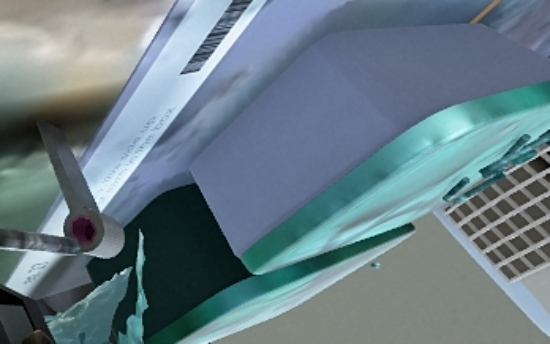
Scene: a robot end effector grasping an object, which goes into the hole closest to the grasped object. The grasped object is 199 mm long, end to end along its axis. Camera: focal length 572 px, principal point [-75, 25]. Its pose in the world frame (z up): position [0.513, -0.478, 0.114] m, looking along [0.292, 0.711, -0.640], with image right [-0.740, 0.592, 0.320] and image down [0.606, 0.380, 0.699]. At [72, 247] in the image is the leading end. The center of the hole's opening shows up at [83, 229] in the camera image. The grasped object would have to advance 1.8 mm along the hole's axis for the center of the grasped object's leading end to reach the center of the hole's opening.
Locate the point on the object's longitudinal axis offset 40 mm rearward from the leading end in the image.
[18, 232]

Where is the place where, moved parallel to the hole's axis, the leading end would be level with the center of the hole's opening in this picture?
[74, 247]

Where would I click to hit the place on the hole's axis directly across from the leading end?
[81, 229]

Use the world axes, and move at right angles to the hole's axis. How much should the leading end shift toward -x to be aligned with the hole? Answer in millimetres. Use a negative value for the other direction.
6.5

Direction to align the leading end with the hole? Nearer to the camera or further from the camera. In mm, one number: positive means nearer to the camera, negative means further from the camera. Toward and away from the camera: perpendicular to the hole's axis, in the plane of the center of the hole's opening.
2.2

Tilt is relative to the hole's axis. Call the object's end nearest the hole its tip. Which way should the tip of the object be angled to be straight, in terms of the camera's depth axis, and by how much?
Away from the camera, 2°

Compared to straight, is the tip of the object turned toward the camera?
Yes

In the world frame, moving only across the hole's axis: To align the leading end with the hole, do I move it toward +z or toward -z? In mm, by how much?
-z, 3.9 mm

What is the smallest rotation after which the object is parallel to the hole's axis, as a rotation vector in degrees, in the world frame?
[-1, 0, -1]

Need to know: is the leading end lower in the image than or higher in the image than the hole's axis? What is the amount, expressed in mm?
Lower, 7.3 mm

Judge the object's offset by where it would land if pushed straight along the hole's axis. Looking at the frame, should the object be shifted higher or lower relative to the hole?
Higher

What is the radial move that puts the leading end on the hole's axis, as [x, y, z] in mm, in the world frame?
[-6.5, 0.0, -3.9]

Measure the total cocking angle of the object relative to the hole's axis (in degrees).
2°
